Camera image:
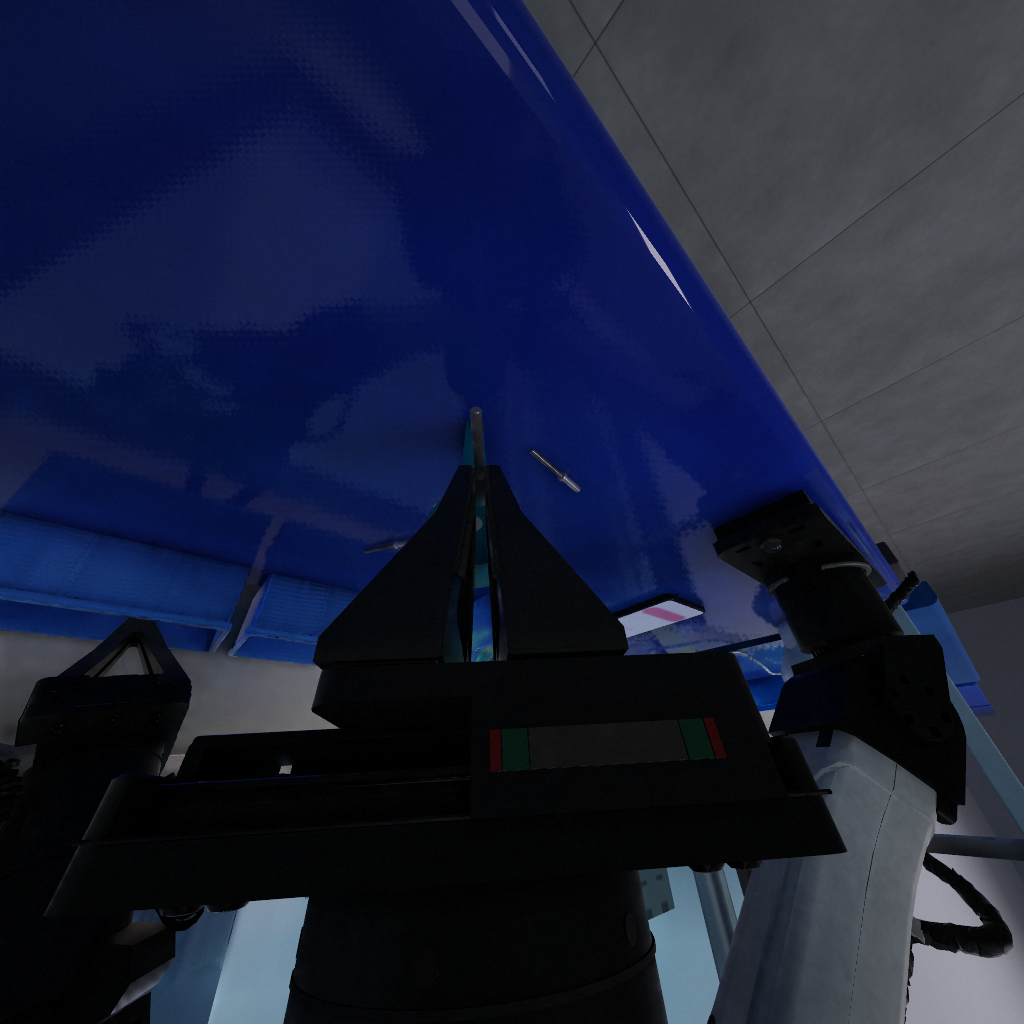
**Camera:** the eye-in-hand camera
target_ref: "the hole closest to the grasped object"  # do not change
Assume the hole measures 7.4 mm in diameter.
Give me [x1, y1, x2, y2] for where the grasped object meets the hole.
[420, 420, 540, 540]
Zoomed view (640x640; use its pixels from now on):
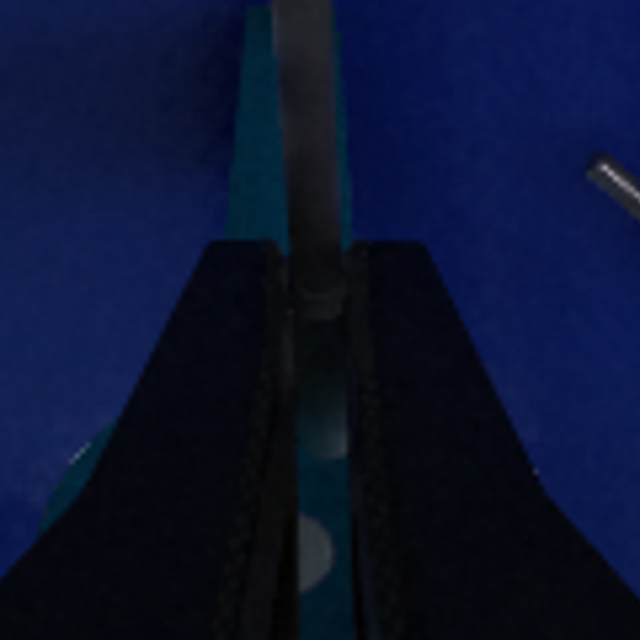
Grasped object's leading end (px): [327, 445]
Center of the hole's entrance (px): [284, 553]
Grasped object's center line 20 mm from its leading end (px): [317, 276]
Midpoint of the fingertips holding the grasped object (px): [321, 311]
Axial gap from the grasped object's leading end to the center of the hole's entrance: 15 mm
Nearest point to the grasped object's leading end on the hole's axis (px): [277, 437]
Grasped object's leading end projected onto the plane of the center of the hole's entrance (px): [330, 560]
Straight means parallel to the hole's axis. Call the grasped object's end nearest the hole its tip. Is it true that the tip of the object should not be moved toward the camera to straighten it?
No
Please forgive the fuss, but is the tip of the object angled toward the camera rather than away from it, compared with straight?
No
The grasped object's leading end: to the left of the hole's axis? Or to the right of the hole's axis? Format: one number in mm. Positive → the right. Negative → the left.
+4
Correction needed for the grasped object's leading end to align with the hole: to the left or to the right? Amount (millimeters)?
Left, 4 mm
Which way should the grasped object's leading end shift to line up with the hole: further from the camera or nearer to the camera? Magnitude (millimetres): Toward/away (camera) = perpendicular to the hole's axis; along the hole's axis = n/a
Further, 1 mm
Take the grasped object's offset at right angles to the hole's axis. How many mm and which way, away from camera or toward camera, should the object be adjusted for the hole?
1 mm away from the camera.
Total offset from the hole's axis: 4 mm
